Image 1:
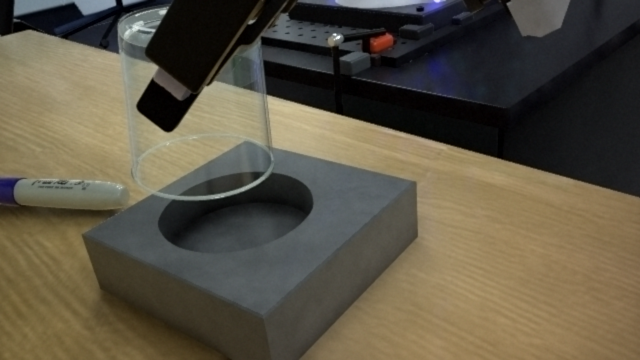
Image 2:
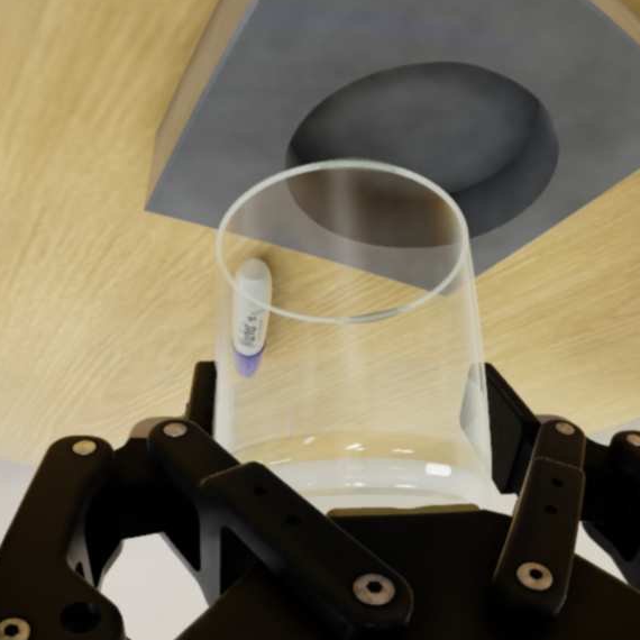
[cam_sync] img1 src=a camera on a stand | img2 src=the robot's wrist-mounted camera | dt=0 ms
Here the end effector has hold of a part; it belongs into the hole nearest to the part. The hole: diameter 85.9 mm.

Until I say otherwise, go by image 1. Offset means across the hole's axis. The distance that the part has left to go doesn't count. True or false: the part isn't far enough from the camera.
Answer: False
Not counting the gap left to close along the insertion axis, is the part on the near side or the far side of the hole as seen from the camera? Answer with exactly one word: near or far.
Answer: far
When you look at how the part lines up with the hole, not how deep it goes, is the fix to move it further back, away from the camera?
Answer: No
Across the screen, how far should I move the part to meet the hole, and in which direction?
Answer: 12.9 mm to the right
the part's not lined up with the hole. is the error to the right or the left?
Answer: to the left
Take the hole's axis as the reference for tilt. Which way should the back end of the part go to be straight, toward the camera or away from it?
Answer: Away from the camera, by 2°.
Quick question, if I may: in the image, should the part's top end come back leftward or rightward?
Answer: It should come back 5° leftward.
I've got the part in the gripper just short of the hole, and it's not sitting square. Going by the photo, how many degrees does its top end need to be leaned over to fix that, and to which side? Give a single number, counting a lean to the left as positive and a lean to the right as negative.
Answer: 5°
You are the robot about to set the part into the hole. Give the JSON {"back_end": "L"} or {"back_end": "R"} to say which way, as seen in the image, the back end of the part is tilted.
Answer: {"back_end": "R"}
